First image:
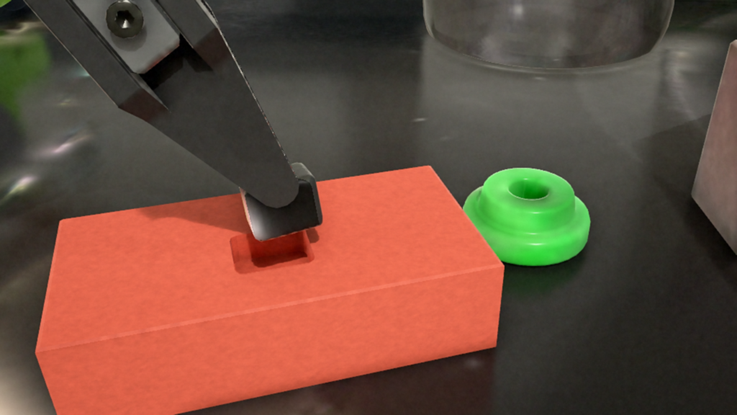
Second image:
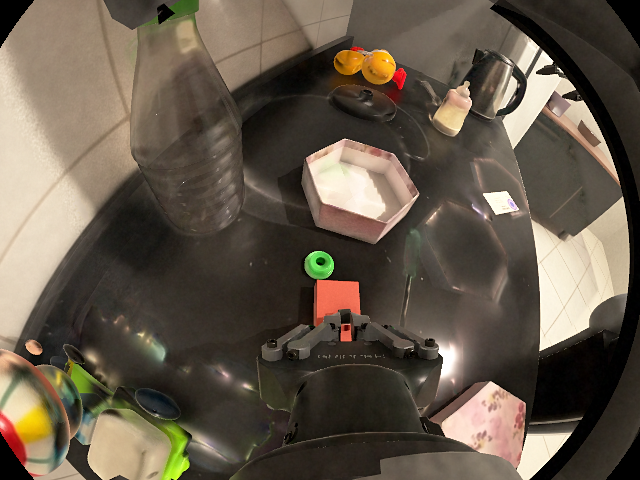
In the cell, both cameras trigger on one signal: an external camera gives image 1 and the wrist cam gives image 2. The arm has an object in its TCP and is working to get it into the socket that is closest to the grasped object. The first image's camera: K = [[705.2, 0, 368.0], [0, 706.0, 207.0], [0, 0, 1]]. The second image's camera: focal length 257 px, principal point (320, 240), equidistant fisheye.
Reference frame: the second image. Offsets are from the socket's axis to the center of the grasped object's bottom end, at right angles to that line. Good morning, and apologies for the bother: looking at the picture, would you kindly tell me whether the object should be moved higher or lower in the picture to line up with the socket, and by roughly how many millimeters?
Lower, by 3.4 mm
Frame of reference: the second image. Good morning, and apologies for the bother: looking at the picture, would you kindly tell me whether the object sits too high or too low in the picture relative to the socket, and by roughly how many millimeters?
Too high, by 3.4 mm
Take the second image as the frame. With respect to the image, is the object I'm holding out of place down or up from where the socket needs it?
up
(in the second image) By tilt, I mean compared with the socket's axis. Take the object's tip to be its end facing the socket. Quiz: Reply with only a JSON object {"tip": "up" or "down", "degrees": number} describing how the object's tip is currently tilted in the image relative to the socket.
{"tip": "up", "degrees": 5.2}
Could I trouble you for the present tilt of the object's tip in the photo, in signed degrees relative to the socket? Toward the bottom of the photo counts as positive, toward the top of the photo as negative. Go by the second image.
-5.2°
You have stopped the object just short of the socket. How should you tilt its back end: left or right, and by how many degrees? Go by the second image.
Right, 11.4°
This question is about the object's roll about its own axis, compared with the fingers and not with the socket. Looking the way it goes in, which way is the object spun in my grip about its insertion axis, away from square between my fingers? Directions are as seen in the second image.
Counterclockwise
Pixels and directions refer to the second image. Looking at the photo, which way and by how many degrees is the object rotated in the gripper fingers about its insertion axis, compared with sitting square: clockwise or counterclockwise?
counterclockwise, 4.7°
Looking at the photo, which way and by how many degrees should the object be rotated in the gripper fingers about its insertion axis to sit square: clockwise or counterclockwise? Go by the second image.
clockwise, 4.7°
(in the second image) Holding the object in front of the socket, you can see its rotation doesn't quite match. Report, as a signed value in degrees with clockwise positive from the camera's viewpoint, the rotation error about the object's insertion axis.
-3.2 degrees
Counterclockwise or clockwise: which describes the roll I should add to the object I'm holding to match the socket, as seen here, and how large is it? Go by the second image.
Clockwise, 3.2°.
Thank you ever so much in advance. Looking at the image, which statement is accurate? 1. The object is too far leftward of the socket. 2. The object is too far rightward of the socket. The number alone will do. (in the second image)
2
